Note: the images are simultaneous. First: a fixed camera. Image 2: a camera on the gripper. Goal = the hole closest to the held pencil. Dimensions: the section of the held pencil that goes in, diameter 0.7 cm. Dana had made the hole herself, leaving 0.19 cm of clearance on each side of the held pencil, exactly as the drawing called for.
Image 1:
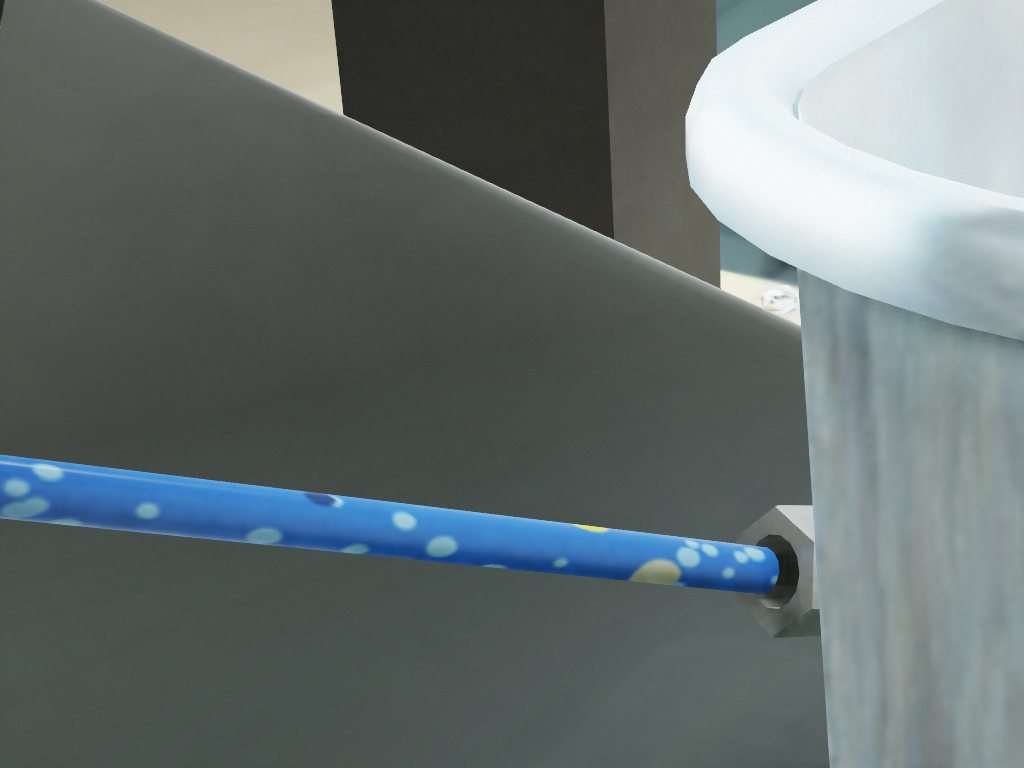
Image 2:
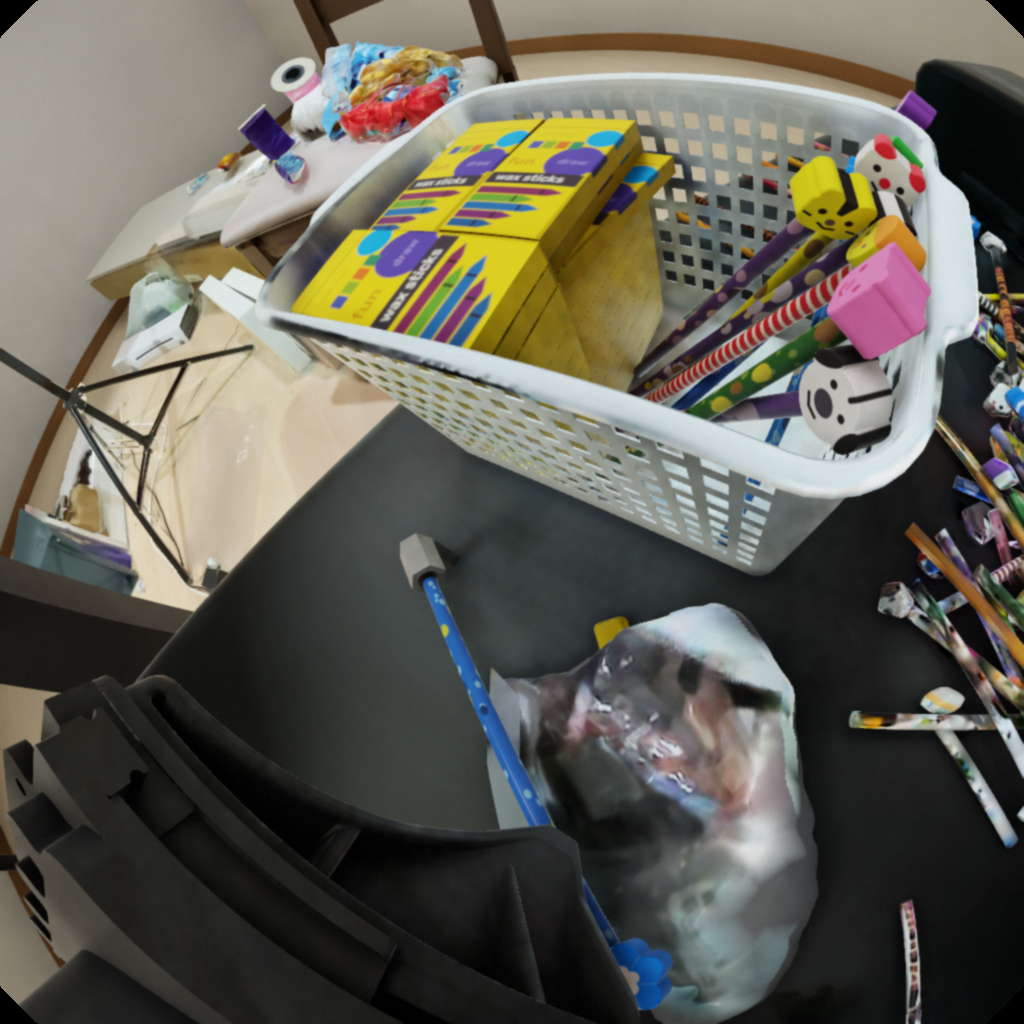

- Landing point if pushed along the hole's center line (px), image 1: (772, 570)
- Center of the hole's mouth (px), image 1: (773, 571)
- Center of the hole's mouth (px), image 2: (428, 579)
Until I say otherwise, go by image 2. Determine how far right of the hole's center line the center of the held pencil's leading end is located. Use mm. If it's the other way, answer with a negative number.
-0.2
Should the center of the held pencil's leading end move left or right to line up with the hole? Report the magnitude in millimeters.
Right, 0.2 mm
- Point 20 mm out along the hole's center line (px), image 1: (668, 573)
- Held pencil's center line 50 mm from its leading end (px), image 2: (461, 656)
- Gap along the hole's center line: 2.1 mm
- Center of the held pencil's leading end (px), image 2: (429, 582)
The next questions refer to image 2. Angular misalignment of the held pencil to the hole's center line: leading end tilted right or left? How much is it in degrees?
0°
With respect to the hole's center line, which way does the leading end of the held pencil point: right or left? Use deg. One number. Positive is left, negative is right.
0
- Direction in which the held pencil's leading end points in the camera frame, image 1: [0.76, 0.13, 0.64]
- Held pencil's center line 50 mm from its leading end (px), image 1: (501, 542)
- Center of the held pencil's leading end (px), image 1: (762, 570)
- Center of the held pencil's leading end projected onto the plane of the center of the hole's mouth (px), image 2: (428, 579)
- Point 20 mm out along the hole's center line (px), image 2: (441, 609)
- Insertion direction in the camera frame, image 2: [-0.40, -0.57, 0.71]
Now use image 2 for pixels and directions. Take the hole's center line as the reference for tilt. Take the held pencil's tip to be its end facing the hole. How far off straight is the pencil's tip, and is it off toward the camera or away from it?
7°, away from the camera
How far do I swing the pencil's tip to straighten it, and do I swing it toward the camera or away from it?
7°, toward the camera
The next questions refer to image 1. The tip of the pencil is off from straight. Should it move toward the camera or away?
toward
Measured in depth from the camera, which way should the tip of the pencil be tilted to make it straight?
Toward the camera
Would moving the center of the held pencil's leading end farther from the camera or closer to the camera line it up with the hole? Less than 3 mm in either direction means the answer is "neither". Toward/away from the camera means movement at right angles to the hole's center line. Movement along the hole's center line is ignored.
neither
